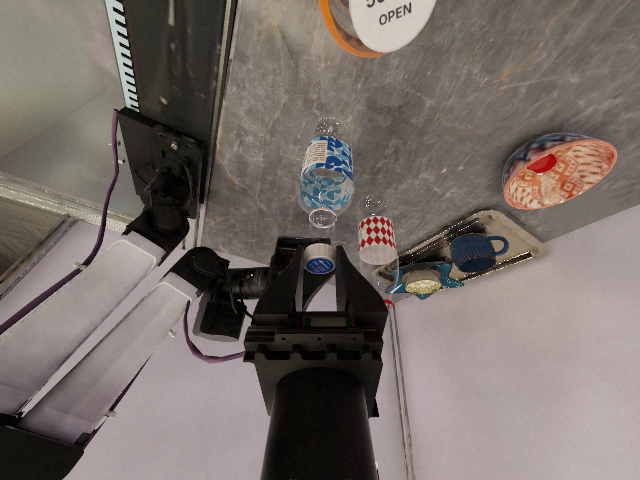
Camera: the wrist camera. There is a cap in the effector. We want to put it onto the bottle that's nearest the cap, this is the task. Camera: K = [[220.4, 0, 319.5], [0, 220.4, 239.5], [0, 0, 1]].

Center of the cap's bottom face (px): (319, 253)
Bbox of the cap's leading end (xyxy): [304, 243, 335, 262]
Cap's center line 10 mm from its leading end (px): (319, 261)
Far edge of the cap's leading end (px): (319, 262)
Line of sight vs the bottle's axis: 50.9°
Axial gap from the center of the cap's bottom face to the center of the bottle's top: 28.3 mm
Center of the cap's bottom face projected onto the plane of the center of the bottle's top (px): (321, 230)
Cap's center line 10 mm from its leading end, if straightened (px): (319, 262)

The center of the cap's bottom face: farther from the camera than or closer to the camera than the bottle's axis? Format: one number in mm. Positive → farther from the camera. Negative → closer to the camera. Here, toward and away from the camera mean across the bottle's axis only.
-0.1
